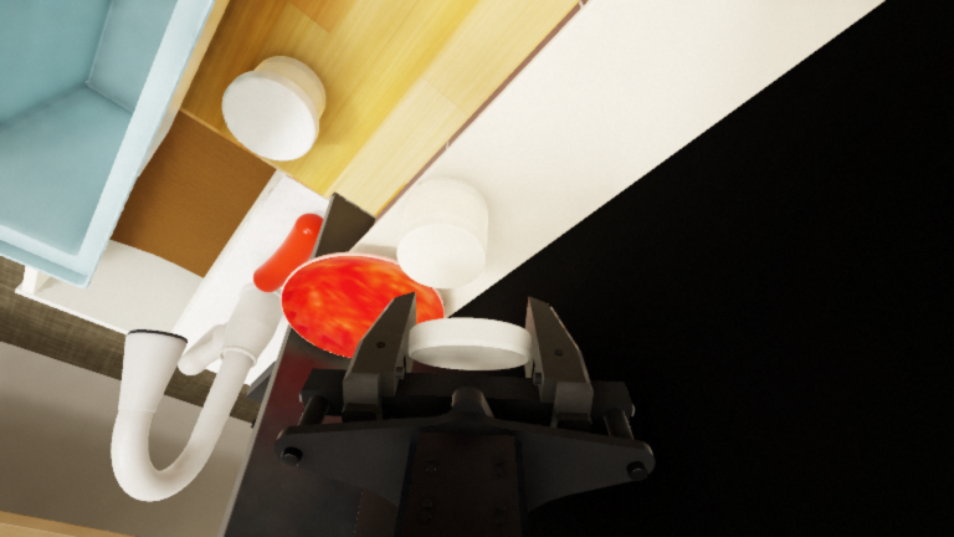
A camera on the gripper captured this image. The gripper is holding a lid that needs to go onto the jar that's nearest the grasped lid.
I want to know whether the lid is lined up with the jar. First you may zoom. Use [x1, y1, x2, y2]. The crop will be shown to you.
[320, 140, 610, 430]
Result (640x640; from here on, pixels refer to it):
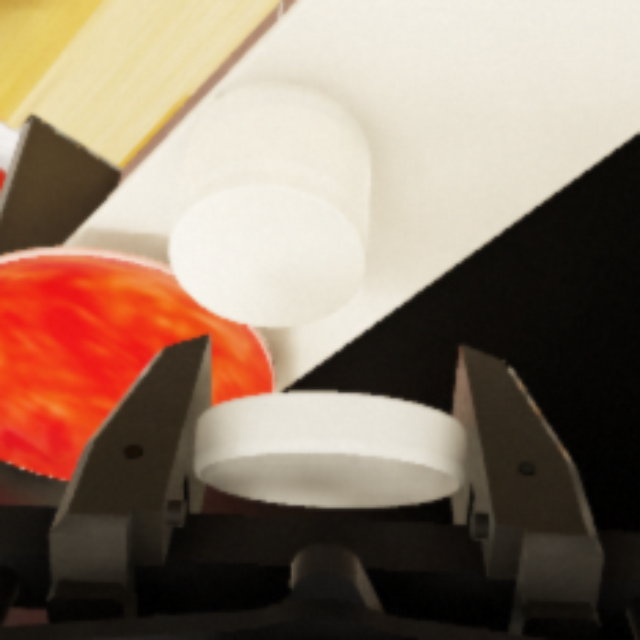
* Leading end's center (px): [331, 430]
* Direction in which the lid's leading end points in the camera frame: [0.04, -0.92, 0.39]
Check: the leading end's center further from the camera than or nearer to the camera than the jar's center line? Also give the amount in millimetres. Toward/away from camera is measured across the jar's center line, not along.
4 mm nearer
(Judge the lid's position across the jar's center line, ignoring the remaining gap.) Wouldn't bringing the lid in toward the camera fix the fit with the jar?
No
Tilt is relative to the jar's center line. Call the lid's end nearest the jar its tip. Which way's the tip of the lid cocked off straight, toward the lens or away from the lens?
Toward
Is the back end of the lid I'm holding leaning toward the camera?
No.
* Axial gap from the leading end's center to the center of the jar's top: 42 mm
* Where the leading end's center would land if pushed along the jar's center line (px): [340, 255]
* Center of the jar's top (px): [267, 262]
